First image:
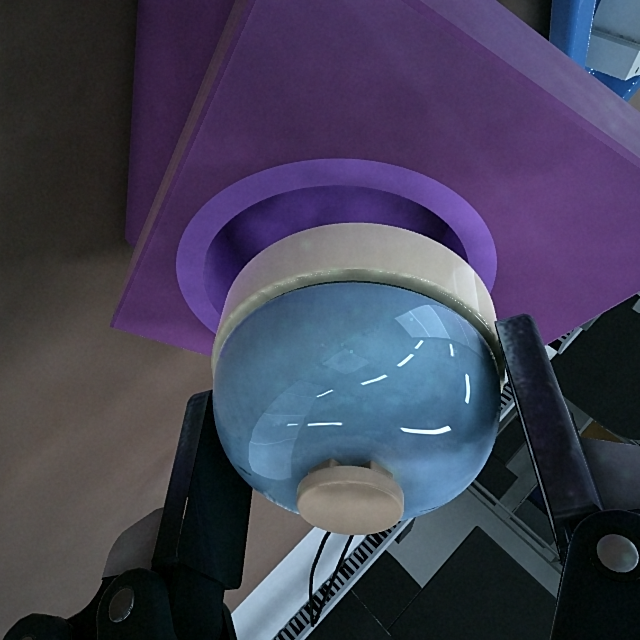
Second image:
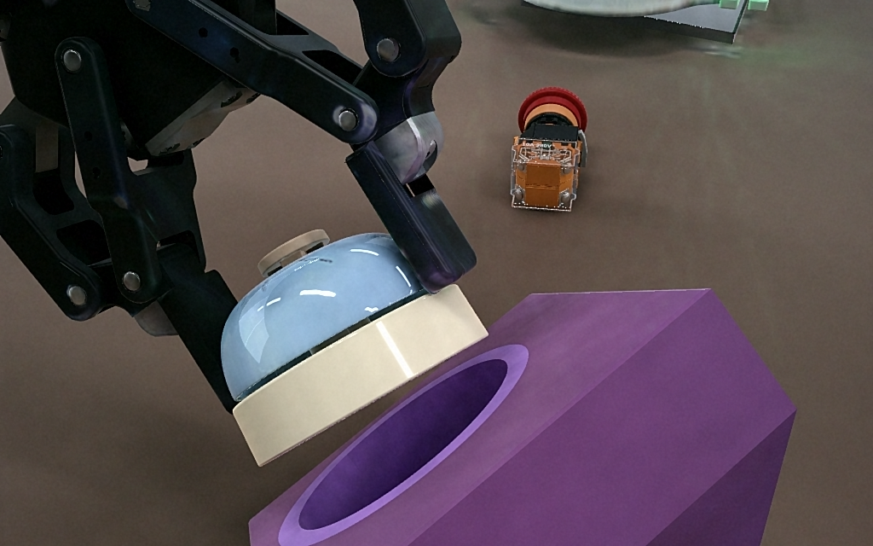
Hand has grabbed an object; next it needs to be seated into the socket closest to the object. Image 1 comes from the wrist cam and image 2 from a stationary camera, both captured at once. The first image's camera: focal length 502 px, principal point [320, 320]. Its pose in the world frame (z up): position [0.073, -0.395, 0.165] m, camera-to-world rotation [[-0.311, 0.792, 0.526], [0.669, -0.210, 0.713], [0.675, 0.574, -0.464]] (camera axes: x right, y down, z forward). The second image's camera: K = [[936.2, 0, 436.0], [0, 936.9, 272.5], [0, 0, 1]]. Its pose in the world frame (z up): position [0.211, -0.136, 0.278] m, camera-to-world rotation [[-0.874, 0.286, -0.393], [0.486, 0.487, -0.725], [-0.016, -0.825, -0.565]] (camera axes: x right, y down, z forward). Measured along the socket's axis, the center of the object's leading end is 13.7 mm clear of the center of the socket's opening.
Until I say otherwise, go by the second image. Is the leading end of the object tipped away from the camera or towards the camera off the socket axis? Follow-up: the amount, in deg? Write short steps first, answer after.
If it were straight, the object would be seen about 80° from end-on
It's seen about 90° from end-on
Its back end leans 90 - 80 = 10° away from the camera, so its leading end points towards the camera
So: 10 degrees towards
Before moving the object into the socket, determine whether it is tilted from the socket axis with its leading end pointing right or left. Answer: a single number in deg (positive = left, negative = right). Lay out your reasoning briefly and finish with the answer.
Leading end at [376, 400]
30 mm back along its center line: [319, 298]
If it were straight, that would be at [304, 307]
The difference has a component of 16.9 px right
At about 3.95 px/mm, that's 16.9 / 3.95 = 4.3 mm
Its back end leans asin(4.3 / 30) = 8° that way, so its leading end points left
So: +8
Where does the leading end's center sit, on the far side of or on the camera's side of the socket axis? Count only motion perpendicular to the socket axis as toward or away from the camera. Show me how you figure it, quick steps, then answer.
The second image: leading end at [376, 400], socket at [402, 439]
The first image: leading end at [356, 339], socket at [335, 290]
Let g be the gap along the axis, d the offset away from the second image's camera, and s the offset to the right in the second image
s ≈ 0.8 mm
In the second image it looks 12.0 mm out along the axis: 0.97 g + 0.22 d = 12.0
In the first image it looks 5.2 mm across the axis (right is positive): -0.82 d + 0.58 s = 5.2
Solving: g = 13.7 mm, d = -5.8 mm
So: camera's side
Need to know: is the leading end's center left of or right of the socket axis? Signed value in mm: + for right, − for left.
+0.8
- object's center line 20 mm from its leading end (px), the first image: [353, 402]
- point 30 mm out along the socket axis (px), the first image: [335, 393]
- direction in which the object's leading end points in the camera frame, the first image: [0.08, -0.66, 0.75]
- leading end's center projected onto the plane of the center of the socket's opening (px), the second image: [408, 441]
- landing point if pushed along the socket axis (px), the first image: [354, 296]
